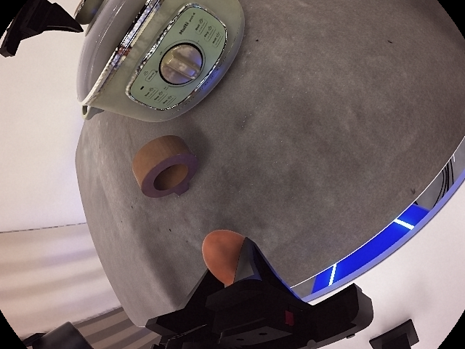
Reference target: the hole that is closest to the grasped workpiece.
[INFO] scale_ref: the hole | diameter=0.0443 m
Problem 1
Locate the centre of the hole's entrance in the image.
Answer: (171, 177)

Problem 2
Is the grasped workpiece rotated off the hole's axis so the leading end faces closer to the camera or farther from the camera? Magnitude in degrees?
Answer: Farther, 1°

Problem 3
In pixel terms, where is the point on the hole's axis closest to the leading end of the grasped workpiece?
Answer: (210, 237)

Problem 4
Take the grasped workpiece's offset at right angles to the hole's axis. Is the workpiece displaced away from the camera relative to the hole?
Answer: No

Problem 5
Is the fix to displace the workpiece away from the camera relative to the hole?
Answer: Yes

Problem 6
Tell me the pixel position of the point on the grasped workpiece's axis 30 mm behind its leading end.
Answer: (232, 258)

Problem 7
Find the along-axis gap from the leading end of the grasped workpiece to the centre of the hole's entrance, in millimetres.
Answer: 79.2 mm

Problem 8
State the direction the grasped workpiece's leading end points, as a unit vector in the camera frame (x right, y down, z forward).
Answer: [-0.72, -0.62, 0.30]

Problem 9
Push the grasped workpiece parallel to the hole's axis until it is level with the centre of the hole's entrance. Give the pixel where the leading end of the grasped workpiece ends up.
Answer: (166, 169)

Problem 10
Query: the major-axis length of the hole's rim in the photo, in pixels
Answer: 39 px

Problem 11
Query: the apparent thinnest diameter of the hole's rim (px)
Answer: 20 px

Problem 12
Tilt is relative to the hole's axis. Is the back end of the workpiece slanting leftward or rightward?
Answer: It slants rightward.

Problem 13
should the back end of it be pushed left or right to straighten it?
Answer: left

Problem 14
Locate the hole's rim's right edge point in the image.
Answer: (187, 167)
